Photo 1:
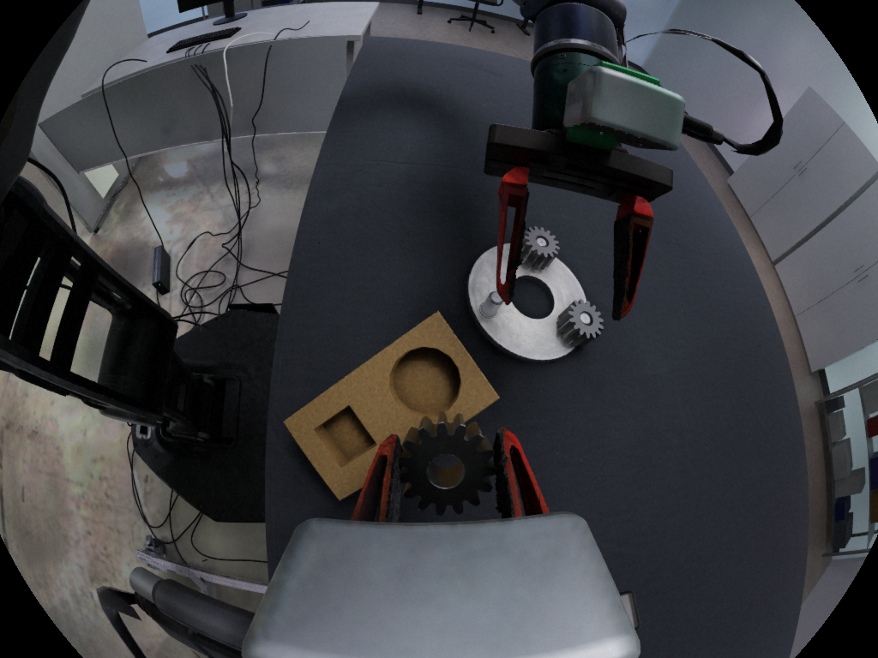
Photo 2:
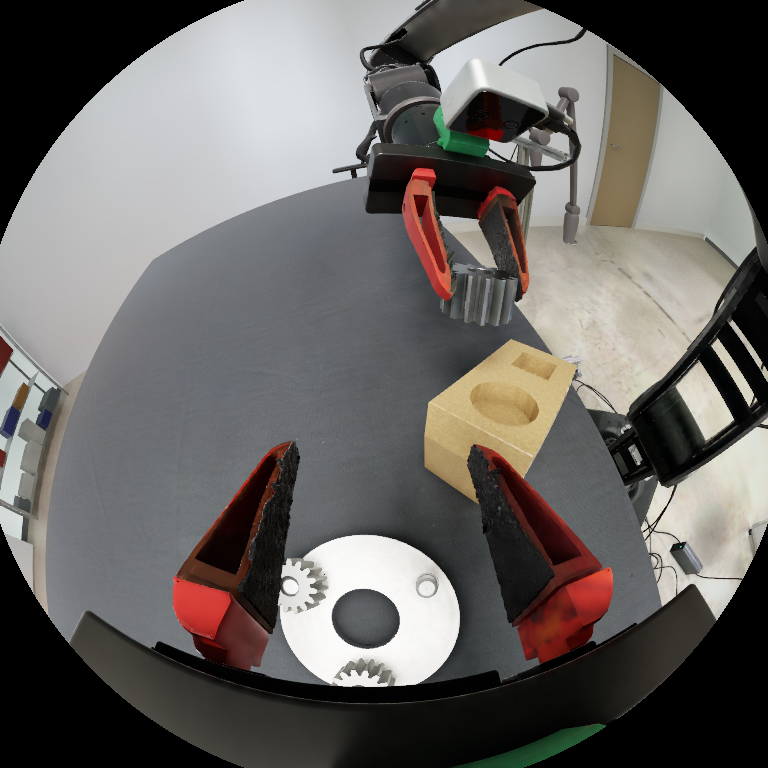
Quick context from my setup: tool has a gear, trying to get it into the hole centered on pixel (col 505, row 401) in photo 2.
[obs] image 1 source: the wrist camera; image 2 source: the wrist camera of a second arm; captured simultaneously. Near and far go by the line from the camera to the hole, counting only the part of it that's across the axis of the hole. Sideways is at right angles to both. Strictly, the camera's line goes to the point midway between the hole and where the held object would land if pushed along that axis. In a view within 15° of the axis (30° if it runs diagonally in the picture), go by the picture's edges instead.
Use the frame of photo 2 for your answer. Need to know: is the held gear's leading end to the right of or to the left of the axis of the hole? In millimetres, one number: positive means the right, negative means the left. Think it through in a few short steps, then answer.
Leading end at [475, 312], hole at [505, 401]
Gap along the axis ≈ 44.6 mm
Pushed straight in, it lands at [465, 377]
Its miss has a component of 44.1 px to the left
Scale that way ≈ 1.58 px/mm
Offset = 44.1 / 1.58 = 27.9 mm
=> -27.9
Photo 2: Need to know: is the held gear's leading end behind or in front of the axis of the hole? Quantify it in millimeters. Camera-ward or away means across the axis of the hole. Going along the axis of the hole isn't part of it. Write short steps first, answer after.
Leading end at [475, 312], hole at [505, 401]
Gap along the axis ≈ 44.6 mm
Pushed straight in, it lands at [465, 377]
Its miss has a component of 14.6 px away from the viewer
Scale that way ≈ 0.86 px/mm
Offset = 14.6 / 0.86 = 17.0 mm
=> Behind, 17.0 mm
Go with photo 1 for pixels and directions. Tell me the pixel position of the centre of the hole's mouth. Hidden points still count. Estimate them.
[424, 382]
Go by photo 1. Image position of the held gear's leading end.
[445, 453]
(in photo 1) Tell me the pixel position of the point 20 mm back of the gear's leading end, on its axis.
[445, 467]
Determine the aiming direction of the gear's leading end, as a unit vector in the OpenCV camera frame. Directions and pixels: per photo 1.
[0.02, 0.07, 1.00]
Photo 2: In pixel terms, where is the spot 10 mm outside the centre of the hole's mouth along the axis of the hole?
[509, 387]
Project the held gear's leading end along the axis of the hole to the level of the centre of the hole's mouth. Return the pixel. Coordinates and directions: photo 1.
[446, 431]
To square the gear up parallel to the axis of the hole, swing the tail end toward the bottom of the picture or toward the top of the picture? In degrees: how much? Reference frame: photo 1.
Down, 1°
